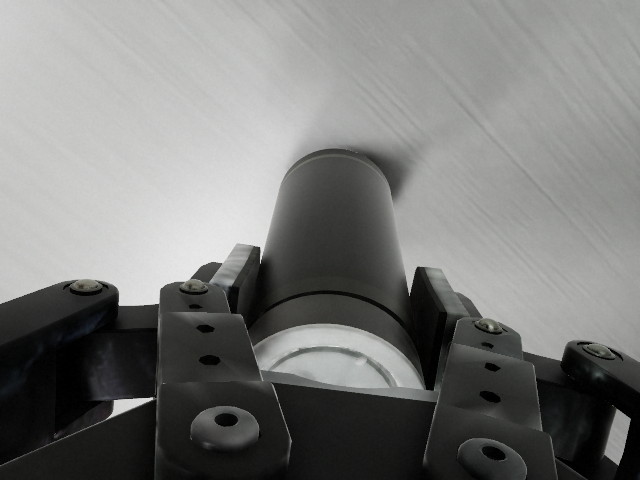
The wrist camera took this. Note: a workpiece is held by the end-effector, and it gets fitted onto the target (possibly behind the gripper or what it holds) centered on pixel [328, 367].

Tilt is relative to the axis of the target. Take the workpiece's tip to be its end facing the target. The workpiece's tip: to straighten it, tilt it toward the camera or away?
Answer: Toward, by 7.0°.
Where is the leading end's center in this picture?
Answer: [327, 378]
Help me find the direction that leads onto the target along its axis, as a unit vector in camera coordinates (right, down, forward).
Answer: [0.03, -0.47, 0.88]
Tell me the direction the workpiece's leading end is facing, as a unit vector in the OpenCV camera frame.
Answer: [0.04, -0.36, 0.93]
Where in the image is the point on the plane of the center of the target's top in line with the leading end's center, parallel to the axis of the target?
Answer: [327, 368]
